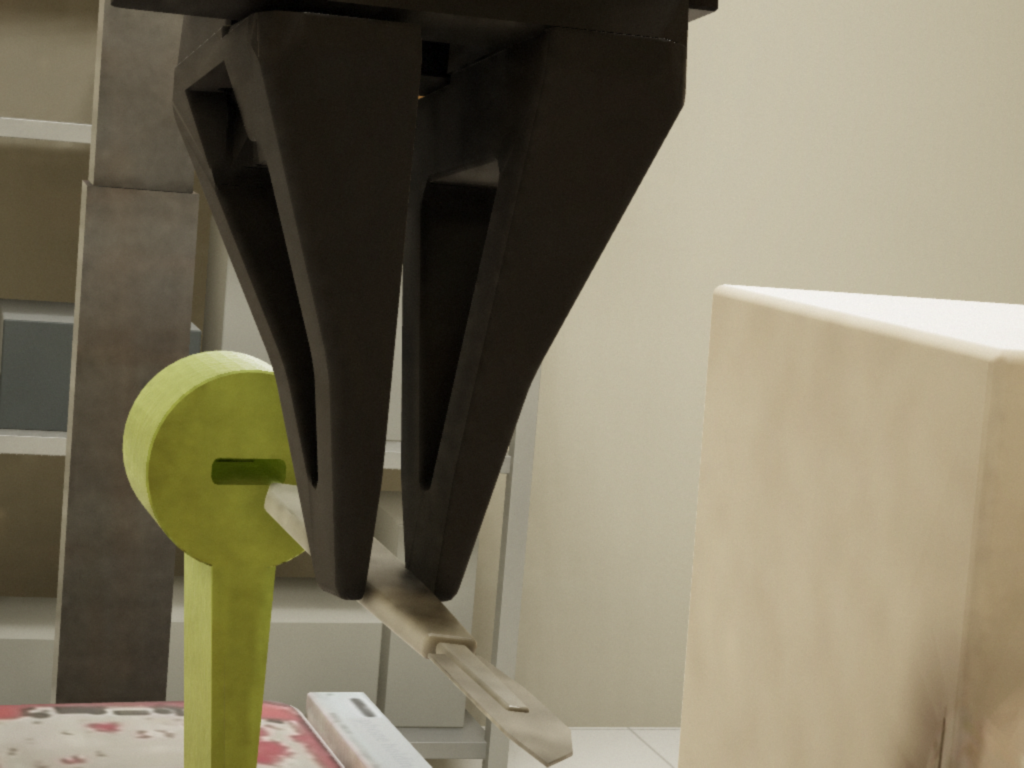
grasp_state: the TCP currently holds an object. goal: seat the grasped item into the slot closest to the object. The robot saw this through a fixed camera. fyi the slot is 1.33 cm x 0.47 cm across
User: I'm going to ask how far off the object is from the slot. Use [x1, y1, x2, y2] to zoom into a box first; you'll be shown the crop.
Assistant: [170, 350, 370, 550]
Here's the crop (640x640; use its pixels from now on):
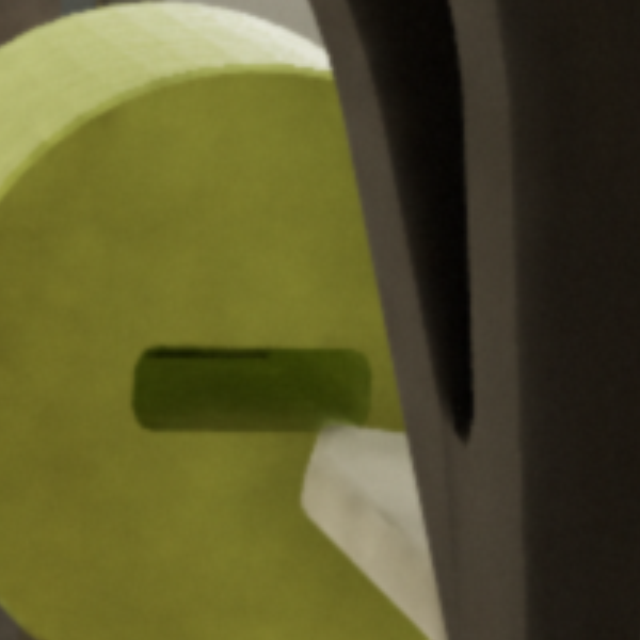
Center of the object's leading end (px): [375, 458]
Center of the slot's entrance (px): [252, 389]
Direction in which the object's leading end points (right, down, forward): [-0.30, -0.14, 0.94]
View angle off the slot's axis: 15°
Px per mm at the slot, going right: 18.0
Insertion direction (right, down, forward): [-0.31, -0.13, 0.94]
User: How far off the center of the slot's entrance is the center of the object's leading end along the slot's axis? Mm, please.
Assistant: Can't tell exactly when looking along the axis: roughly 11 to 50 mm. A look from the side would help.
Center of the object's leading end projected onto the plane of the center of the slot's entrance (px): [299, 394]
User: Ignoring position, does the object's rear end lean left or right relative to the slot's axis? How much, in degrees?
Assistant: 0°
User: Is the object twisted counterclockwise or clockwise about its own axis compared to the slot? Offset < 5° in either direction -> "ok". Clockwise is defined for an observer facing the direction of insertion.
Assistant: Clockwise
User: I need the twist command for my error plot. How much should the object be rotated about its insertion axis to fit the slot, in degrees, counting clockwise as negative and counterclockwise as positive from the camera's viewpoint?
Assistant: 7°
